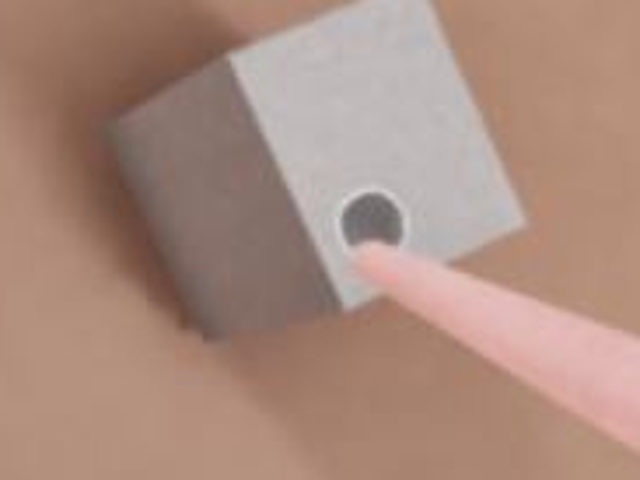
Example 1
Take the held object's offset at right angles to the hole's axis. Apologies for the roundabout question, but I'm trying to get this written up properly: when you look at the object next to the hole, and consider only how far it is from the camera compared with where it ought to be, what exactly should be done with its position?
Move it farther from the camera
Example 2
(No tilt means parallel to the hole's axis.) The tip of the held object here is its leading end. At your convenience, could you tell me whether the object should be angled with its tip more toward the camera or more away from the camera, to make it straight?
Toward
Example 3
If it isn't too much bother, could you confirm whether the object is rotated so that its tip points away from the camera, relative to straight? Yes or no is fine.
Yes
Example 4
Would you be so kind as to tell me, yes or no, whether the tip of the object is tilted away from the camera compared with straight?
Yes
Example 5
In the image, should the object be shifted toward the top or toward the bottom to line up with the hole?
Toward the top
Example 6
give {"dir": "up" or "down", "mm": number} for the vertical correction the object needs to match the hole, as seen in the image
{"dir": "up", "mm": 3.0}
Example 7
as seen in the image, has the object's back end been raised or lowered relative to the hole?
it's been lowered.
